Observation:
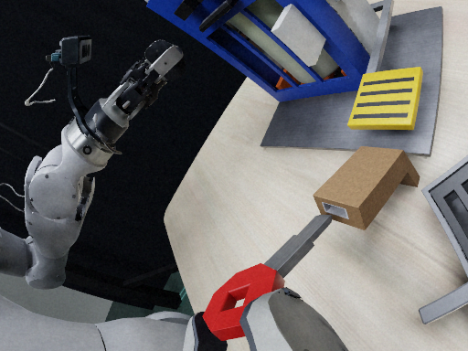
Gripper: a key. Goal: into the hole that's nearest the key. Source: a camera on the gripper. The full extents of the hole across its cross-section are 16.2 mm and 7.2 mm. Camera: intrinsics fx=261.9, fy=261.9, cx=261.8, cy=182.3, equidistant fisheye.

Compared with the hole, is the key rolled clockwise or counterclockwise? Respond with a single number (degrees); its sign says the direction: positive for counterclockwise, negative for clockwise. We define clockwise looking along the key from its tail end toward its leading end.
+16
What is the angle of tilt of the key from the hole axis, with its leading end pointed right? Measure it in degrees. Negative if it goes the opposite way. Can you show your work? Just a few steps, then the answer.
Leading end at [326, 215]
50 mm back along its center line: [263, 280]
If it were straight, that would be at [262, 279]
The difference has a component of 1.2 px right
At about 1.99 px/mm, that's 1.2 / 1.99 = 0.6 mm
Its tail end leans asin(0.6 / 50) = 1° that way, so its leading end points left
Answer: -1
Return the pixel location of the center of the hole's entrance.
[334, 210]
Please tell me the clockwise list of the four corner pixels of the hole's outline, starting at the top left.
[322, 202], [344, 208], [347, 218], [326, 211]
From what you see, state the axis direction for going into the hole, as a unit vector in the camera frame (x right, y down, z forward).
[0.71, -0.59, 0.37]
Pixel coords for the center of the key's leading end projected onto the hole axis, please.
[328, 217]
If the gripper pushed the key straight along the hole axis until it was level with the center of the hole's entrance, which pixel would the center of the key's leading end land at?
[332, 208]
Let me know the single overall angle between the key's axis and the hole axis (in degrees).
1 degree
